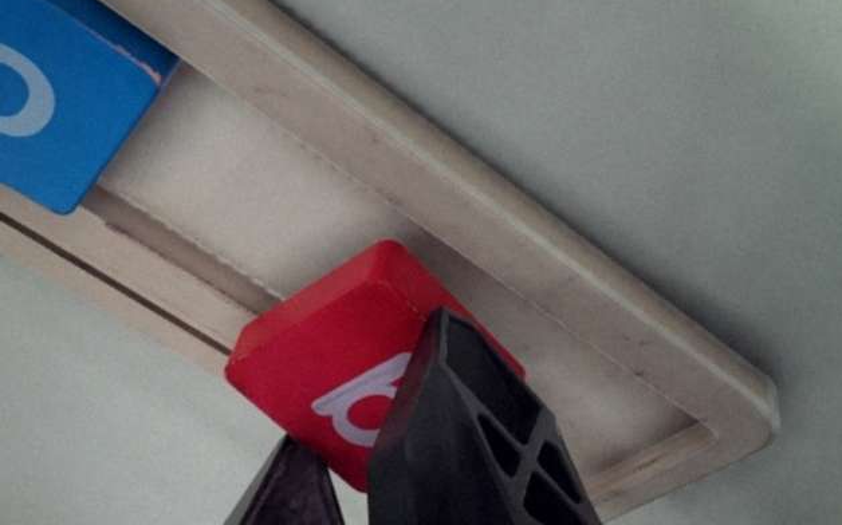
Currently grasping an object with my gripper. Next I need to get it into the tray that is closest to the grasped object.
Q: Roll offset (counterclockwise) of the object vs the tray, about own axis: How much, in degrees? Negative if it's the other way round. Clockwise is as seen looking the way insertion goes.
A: -11
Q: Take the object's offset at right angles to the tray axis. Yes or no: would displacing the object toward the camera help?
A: Yes
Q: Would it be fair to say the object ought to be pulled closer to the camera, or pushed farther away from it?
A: pulled
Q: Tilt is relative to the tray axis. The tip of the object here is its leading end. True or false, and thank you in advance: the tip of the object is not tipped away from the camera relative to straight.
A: False
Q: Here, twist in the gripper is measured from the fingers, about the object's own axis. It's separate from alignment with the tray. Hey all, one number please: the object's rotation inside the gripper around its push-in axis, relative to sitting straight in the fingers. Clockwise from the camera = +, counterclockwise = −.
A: 9°
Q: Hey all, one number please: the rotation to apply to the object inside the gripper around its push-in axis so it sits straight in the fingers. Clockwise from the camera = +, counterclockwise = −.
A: -9°
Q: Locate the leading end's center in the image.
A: (382, 353)
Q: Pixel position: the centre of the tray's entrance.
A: (412, 325)
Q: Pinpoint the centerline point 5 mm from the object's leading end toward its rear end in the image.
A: (376, 376)
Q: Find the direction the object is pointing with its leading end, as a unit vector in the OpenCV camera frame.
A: [0.13, -0.59, 0.79]
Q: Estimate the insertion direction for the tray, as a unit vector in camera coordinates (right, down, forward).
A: [0.17, -0.67, 0.72]
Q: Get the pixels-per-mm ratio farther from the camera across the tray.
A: 4.4
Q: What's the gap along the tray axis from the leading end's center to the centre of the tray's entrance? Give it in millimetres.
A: 4.4 mm
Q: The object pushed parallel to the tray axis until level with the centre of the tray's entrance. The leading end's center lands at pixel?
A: (388, 331)
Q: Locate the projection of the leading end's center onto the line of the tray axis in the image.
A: (406, 347)
